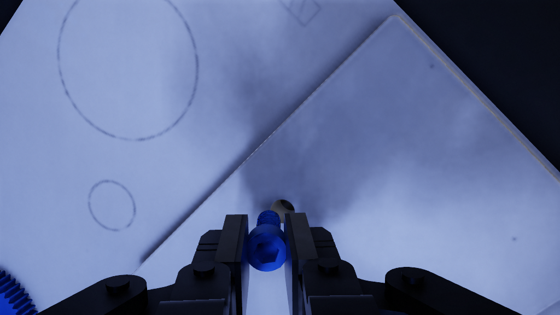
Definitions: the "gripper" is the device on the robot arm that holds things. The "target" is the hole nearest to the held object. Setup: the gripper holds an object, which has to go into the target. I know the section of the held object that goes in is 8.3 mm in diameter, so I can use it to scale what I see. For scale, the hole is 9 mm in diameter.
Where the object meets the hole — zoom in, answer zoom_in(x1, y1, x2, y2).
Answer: zoom_in(180, 160, 300, 280)
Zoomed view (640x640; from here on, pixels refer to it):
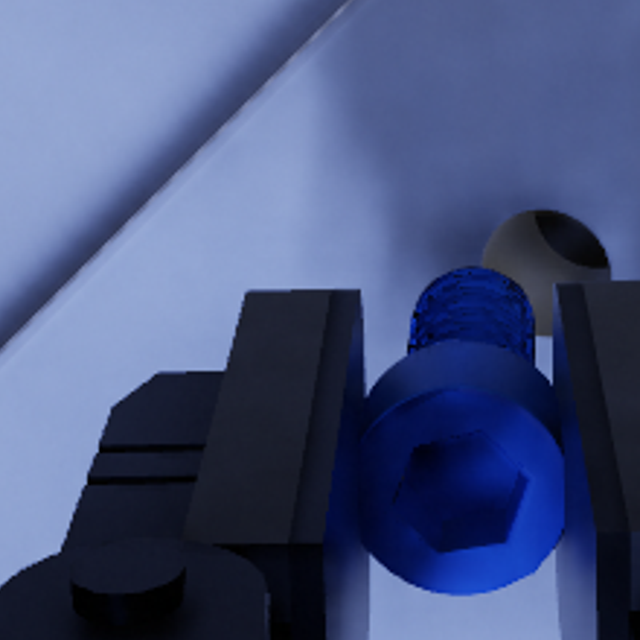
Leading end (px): x=473, y=322
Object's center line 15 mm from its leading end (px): x=465, y=407
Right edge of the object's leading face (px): x=535, y=323
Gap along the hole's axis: 4 mm
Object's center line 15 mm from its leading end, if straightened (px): x=407, y=408
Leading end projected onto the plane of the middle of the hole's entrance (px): x=488, y=303

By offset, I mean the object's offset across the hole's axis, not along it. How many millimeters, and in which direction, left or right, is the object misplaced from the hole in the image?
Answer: 4 mm, left

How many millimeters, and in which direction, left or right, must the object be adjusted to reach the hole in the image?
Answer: 4 mm, right

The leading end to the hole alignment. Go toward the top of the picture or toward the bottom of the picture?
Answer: Up

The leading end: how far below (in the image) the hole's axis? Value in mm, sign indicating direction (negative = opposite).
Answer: 3

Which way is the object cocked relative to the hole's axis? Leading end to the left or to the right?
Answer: Left

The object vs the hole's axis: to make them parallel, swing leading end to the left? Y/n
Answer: No
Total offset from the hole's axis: 5 mm
